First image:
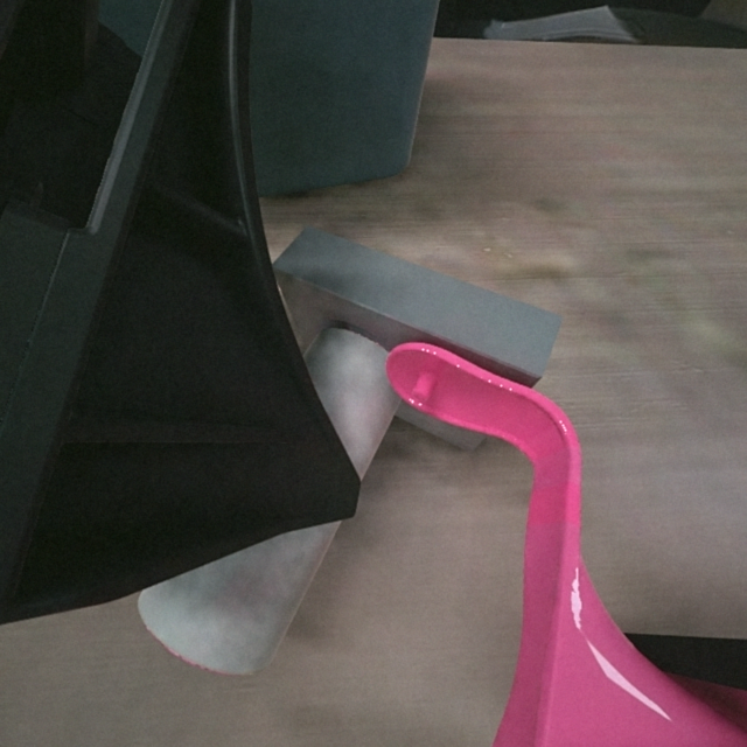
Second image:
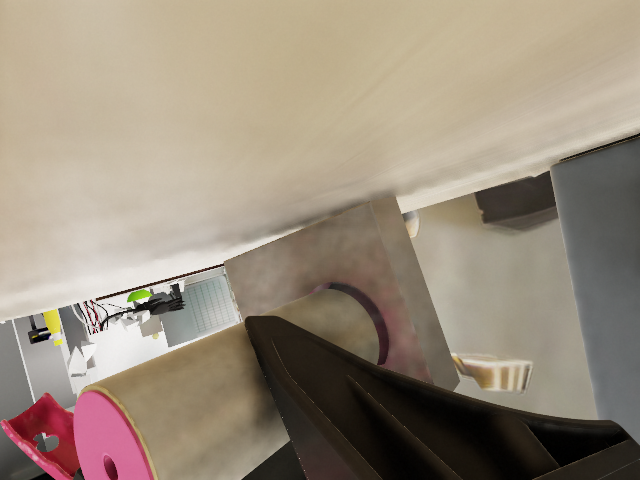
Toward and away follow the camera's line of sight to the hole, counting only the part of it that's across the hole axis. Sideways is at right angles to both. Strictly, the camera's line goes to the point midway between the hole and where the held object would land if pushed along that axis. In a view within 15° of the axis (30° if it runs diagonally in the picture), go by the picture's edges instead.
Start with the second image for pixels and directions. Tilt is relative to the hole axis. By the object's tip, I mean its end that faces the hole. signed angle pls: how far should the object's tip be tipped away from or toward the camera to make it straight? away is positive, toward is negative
+2°
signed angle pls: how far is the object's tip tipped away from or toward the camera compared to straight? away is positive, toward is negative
-2°
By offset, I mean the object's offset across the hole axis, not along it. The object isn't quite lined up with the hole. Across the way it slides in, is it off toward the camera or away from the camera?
away
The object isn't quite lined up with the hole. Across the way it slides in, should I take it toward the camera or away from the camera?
toward
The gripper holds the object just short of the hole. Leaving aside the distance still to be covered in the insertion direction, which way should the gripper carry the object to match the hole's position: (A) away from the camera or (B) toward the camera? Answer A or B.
B
